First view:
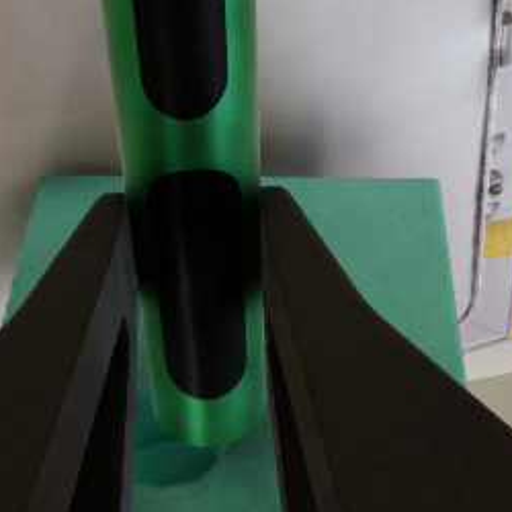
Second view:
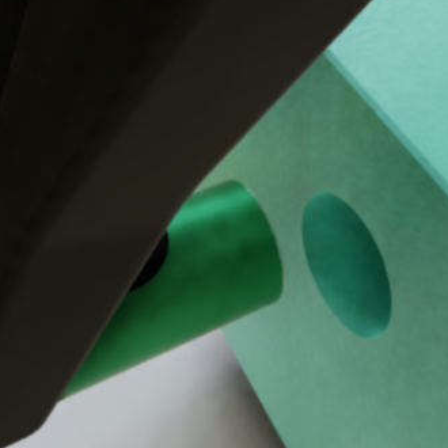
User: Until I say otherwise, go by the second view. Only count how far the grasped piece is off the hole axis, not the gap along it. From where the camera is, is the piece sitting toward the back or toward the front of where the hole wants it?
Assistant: back
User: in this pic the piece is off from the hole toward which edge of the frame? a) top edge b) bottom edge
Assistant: a
